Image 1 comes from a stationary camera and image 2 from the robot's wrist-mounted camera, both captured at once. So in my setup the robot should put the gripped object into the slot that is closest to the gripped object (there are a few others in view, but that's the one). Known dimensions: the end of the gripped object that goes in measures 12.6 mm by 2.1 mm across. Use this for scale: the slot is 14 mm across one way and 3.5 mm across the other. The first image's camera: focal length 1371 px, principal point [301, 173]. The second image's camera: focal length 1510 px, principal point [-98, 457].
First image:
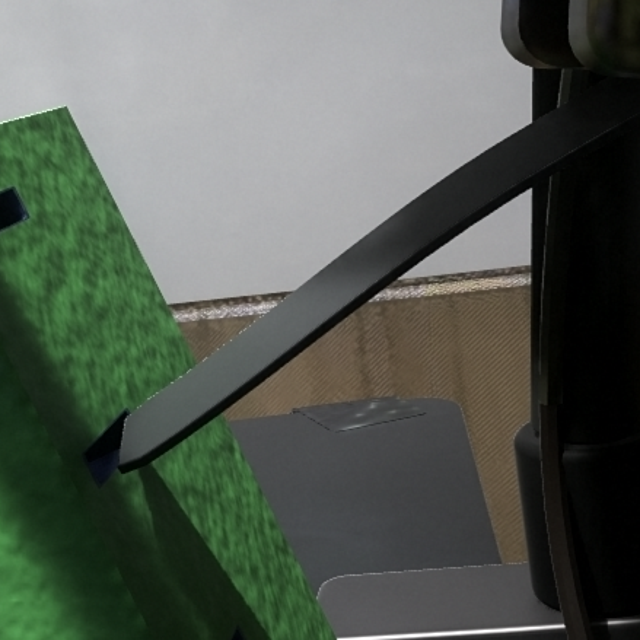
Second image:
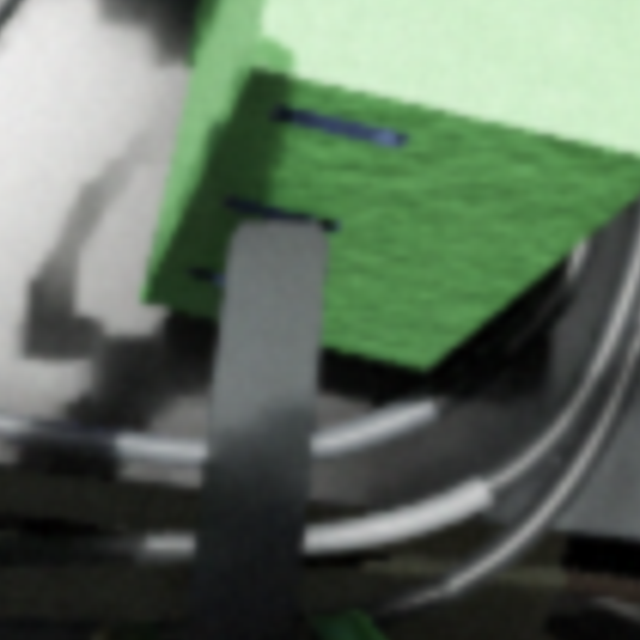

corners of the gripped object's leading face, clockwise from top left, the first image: [124, 416], [131, 424], [122, 479], [115, 470]
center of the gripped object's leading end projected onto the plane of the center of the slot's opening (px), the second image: [282, 216]
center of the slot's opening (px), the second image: [281, 214]

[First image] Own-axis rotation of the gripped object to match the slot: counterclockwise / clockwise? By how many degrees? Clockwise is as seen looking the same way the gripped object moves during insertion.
clockwise, 14.3 deg
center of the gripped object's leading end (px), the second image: [280, 222]

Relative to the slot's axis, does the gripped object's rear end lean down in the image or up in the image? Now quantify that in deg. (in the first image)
up, 9.2 deg

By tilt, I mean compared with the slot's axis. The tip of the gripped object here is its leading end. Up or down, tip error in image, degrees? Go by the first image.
Down 9.2°
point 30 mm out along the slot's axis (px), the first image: [376, 327]
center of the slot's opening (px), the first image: [113, 446]
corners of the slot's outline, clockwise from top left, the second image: [232, 197], [338, 222], [330, 232], [226, 207]
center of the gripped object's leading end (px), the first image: [123, 446]
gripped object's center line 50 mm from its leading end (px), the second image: [245, 585]
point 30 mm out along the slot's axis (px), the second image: [236, 431]
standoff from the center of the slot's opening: 0.9 mm
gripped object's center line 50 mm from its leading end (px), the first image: [534, 169]
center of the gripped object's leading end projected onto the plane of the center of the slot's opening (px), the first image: [116, 449]

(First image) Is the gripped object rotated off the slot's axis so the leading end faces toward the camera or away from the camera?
toward
